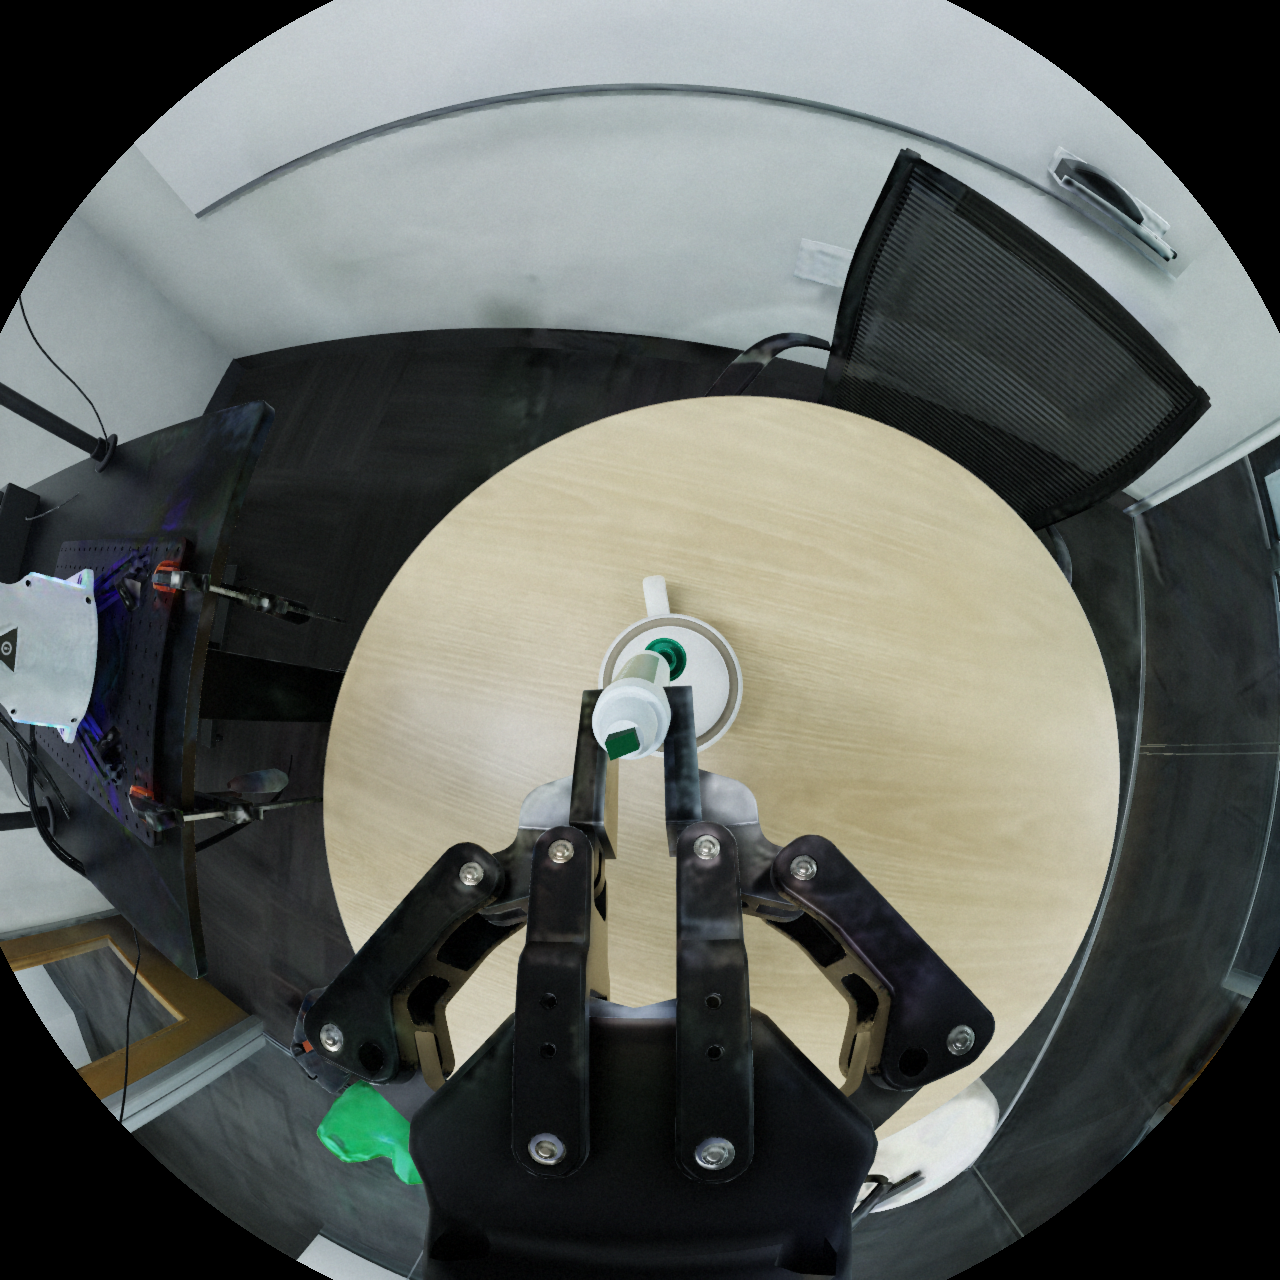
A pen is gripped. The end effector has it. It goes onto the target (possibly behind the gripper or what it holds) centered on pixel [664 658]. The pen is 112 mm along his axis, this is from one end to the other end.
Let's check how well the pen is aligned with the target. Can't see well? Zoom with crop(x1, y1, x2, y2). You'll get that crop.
crop(580, 630, 690, 740)
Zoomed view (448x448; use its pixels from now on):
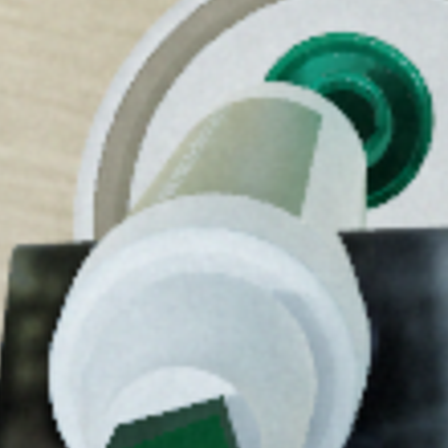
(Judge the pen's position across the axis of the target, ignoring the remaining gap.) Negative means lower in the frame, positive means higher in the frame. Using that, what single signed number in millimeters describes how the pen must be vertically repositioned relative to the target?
+6 mm
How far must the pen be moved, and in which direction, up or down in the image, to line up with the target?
6 mm up
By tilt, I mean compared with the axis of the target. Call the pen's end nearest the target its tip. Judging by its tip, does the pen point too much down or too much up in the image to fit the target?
up
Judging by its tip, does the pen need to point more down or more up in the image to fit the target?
down
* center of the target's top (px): (342,115)
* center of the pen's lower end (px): (273,175)
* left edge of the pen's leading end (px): (180,175)
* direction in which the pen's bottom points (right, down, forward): [0.05, -0.05, 1.00]
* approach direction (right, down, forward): [0.06, 0.16, 0.99]
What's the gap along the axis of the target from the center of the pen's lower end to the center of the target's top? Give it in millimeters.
Can't tell exactly from nearly end-on: about 0 to 17 mm. A side view would settle it.
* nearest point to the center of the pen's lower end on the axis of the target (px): (342,110)
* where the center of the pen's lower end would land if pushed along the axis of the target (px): (275,178)
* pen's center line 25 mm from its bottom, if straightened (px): (258,148)
